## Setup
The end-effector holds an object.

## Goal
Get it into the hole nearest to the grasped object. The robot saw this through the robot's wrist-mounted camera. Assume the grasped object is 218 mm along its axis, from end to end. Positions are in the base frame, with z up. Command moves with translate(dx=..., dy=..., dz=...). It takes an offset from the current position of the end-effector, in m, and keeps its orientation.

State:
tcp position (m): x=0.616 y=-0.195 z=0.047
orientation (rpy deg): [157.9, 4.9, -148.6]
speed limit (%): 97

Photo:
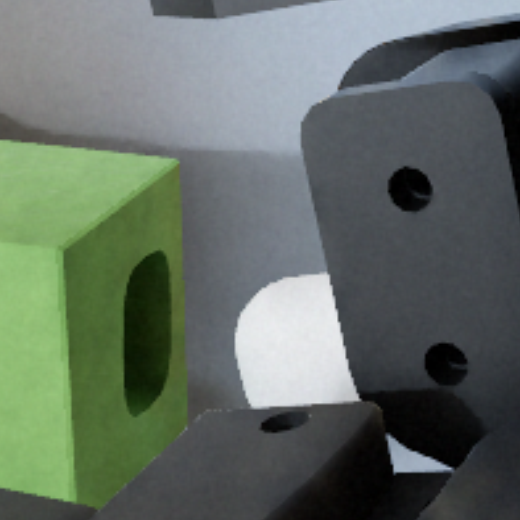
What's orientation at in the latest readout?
[157.9, 4.9, -148.6]
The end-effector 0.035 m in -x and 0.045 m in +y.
translate(dx=-0.035, dy=0.045, dz=0.000)
